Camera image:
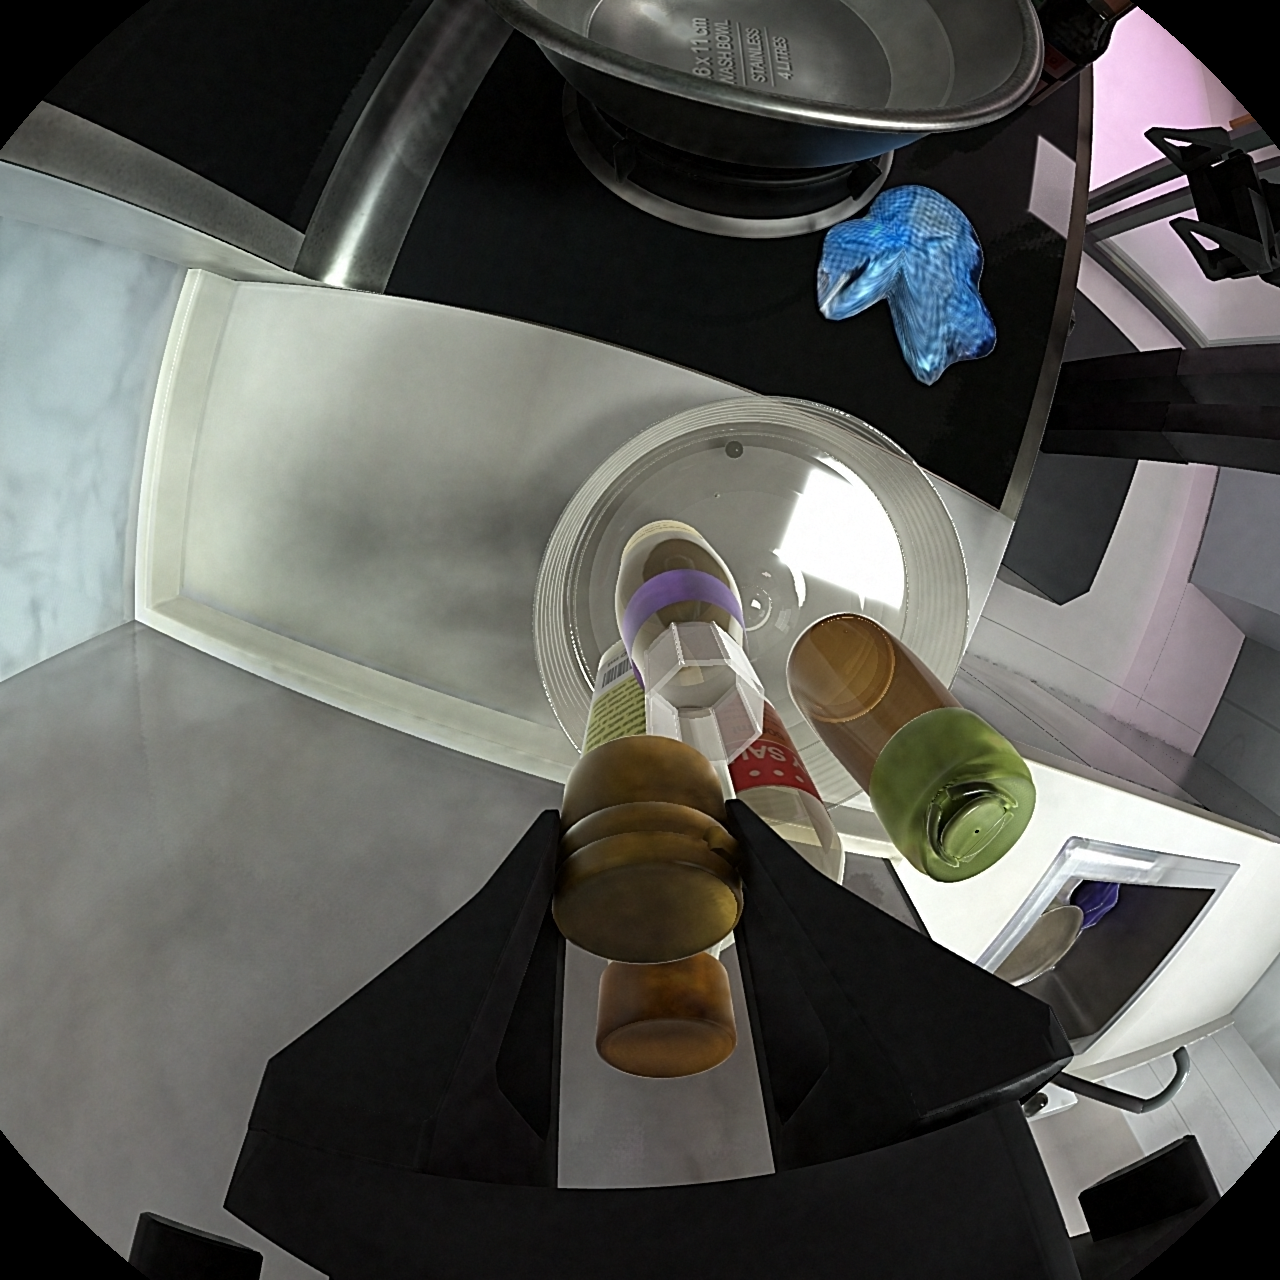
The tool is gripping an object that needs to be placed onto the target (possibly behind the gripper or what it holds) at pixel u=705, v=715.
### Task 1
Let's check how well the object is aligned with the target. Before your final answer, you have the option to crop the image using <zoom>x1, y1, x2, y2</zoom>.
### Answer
<zoom>470, 530, 840, 900</zoom>
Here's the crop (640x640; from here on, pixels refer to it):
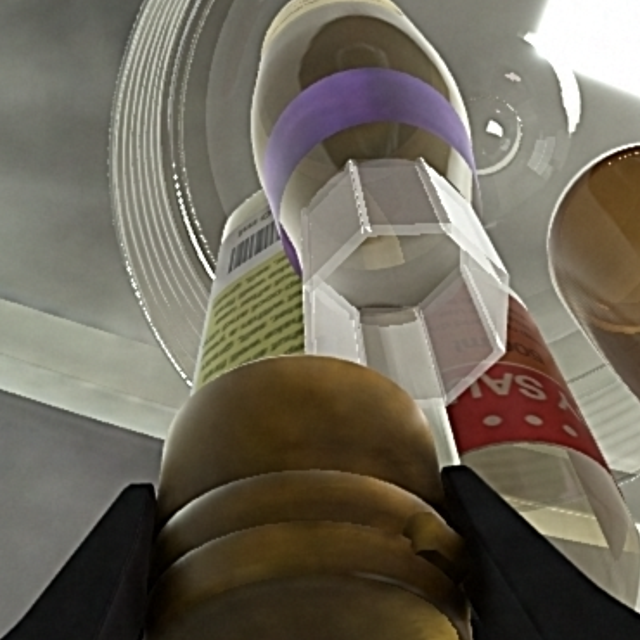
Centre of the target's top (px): [406, 321]
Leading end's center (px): [298, 459]
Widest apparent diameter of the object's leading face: 269 px
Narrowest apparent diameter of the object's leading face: 199 px
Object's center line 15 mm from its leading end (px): [302, 546]
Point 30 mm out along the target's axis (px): [437, 447]
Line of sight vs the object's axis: 42 degrees
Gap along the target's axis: 10.3 mm
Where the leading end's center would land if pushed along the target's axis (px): [298, 417]
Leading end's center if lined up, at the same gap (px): [415, 358]

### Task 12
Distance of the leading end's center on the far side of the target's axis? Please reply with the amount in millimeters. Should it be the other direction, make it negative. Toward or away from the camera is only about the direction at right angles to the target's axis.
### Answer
12.7

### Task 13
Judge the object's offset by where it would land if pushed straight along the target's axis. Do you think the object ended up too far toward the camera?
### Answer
No

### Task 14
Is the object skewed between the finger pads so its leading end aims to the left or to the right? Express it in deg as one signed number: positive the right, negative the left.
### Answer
1

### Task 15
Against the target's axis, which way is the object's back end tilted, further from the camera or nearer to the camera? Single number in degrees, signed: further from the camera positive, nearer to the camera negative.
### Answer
8

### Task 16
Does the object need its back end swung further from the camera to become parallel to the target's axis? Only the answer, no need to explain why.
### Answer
No
